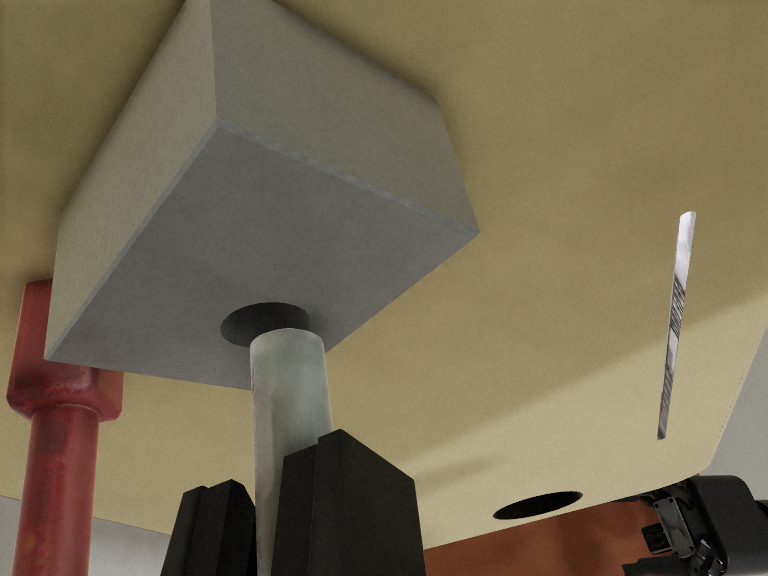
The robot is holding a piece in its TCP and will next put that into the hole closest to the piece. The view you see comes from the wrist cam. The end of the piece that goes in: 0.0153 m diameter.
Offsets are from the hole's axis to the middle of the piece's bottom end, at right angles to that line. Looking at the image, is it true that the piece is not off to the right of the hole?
No
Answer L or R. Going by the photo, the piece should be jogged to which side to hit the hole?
L
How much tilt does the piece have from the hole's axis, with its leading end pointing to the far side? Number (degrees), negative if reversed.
-1
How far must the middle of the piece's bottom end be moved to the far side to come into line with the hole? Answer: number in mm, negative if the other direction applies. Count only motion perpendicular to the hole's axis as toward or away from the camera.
-2.0
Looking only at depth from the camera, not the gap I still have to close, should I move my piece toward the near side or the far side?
Toward the near side.
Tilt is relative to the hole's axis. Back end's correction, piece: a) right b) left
a
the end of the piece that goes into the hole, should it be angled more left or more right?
left
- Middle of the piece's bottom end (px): (286, 339)
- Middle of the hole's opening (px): (266, 326)
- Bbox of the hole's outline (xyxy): [220, 302, 310, 348]
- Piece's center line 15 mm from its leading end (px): (290, 407)
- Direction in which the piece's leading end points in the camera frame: [-0.13, -0.84, 0.53]
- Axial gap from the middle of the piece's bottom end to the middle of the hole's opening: 2.6 mm
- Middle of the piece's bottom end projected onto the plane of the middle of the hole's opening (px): (285, 329)
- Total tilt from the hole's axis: 3°
